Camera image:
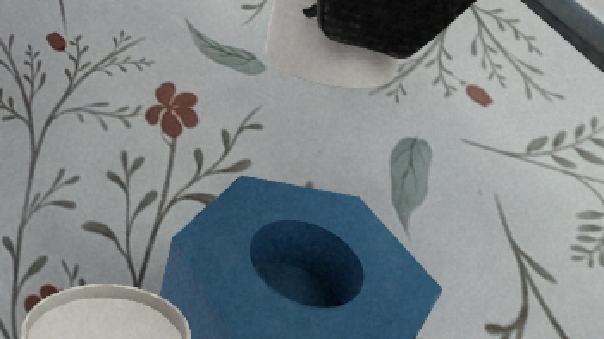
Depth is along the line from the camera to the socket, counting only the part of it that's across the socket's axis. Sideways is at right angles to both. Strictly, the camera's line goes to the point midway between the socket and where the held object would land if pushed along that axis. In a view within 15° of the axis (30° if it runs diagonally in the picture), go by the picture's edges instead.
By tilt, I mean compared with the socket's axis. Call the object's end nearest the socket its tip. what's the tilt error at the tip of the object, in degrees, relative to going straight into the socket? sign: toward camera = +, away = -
+9°
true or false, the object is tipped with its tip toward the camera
true
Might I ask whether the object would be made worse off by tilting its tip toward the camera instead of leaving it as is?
Yes
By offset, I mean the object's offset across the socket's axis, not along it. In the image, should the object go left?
No
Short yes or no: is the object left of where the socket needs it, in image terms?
Yes
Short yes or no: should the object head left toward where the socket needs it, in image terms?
No
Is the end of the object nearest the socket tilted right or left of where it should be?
right
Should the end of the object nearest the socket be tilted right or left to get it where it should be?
left
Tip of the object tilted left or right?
Right
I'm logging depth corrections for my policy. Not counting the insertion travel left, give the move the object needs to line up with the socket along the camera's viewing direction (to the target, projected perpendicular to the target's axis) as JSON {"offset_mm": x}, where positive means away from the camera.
{"offset_mm": -3.2}
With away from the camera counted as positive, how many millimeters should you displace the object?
-3.2 mm
